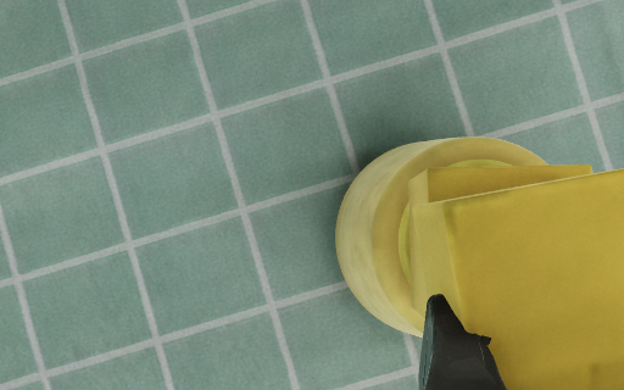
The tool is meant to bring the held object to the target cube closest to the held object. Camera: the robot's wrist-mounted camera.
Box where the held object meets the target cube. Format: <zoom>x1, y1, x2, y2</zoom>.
<zoom>284, 50, 624, 390</zoom>
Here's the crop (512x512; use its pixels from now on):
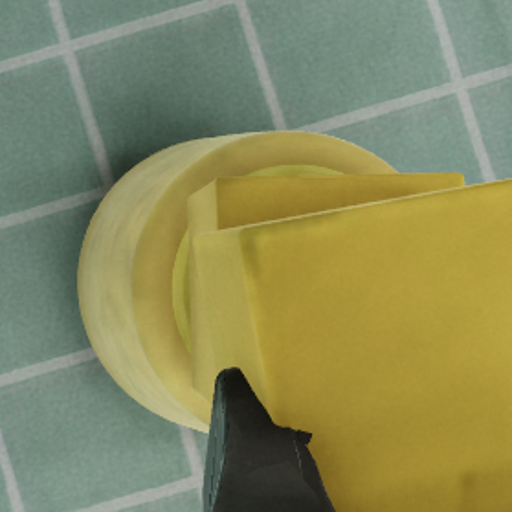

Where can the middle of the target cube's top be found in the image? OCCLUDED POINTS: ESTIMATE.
(344, 296)

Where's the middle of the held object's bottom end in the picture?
(338, 335)

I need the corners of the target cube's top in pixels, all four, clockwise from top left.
(214, 174), (467, 170), (477, 420), (221, 422)

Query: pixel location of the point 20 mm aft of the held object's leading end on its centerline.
(388, 349)

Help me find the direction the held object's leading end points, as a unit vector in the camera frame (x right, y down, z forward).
[0.01, 0.04, 1.00]

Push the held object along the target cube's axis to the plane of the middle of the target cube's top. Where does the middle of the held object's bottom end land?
(335, 334)

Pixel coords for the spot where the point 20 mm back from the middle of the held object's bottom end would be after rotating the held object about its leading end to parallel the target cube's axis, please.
(384, 346)

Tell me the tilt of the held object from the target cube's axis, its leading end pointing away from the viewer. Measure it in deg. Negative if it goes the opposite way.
-1

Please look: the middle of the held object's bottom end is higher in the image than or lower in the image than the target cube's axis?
lower

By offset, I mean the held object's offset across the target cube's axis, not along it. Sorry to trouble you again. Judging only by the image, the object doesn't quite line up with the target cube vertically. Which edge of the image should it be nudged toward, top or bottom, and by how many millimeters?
Top, 5.5 mm

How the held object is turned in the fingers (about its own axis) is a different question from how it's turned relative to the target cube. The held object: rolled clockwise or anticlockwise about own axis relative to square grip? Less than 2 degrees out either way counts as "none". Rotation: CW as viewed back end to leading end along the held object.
anticlockwise

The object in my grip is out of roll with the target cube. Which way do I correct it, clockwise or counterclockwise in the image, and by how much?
Clockwise, by 9°.

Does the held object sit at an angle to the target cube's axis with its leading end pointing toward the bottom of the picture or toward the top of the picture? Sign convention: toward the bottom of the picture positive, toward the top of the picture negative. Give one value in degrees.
-1
